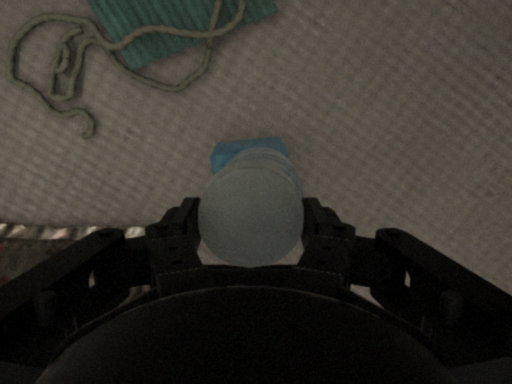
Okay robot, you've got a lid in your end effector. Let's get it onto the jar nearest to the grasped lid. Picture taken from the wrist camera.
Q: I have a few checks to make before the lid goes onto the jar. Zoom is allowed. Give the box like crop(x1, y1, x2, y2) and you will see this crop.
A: crop(160, 120, 330, 290)
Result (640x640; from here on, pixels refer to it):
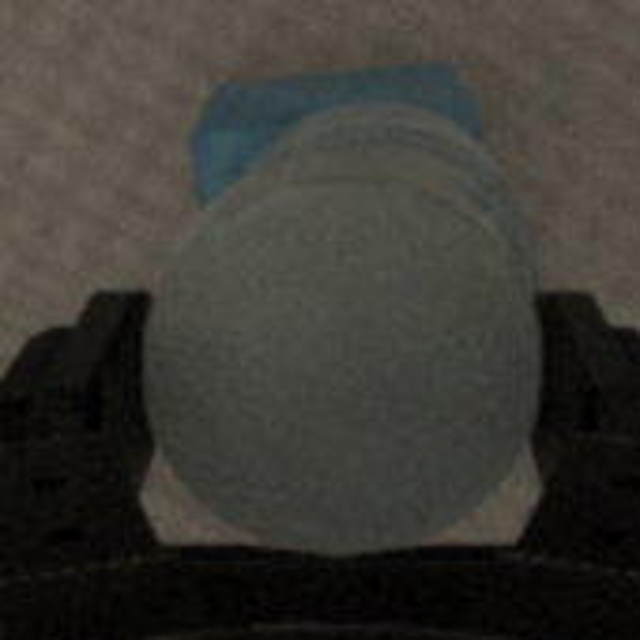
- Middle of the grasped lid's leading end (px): (342, 329)
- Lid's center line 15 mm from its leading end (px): (342, 368)
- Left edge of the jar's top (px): (224, 327)
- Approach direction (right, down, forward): [-0.02, -0.28, 0.96]
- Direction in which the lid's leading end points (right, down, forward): [-0.02, -0.28, 0.96]
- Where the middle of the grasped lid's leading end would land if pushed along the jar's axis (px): (341, 302)
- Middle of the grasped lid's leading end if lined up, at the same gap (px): (384, 344)
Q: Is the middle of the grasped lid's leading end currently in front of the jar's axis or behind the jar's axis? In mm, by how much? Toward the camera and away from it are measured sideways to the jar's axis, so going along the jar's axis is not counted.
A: In front, 2.5 mm
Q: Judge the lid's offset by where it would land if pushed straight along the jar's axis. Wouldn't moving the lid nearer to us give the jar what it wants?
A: No
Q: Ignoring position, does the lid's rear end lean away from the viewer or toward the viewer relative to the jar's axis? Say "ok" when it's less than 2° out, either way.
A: ok
